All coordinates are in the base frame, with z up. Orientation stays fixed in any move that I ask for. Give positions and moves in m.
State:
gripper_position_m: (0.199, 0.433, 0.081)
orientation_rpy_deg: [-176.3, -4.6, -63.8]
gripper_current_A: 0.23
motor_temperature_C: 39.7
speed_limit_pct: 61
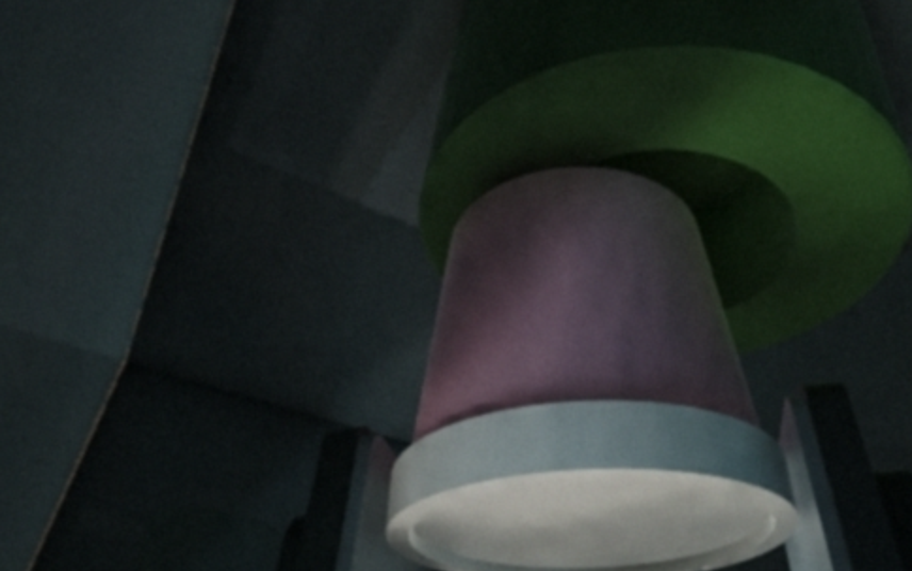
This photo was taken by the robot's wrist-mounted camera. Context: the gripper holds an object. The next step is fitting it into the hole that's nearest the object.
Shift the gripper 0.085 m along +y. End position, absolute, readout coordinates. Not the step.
(0.199, 0.518, 0.081)
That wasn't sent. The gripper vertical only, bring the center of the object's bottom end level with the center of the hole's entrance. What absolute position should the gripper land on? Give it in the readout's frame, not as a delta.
(0.199, 0.433, 0.077)
